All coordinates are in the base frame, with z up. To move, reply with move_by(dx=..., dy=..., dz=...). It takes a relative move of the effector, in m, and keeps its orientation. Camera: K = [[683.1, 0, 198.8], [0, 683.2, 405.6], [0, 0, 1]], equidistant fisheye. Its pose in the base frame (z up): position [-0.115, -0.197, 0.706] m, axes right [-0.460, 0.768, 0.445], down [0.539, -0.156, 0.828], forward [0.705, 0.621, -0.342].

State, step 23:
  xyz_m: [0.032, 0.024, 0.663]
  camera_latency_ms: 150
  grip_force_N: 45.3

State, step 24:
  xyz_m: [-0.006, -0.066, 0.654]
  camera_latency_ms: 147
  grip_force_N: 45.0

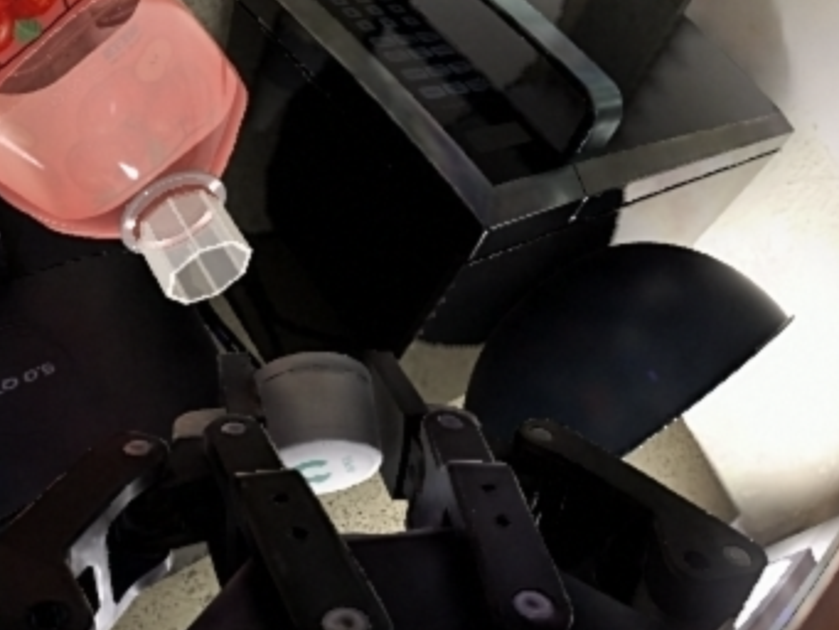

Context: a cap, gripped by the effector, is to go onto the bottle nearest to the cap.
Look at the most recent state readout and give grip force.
45.0 N
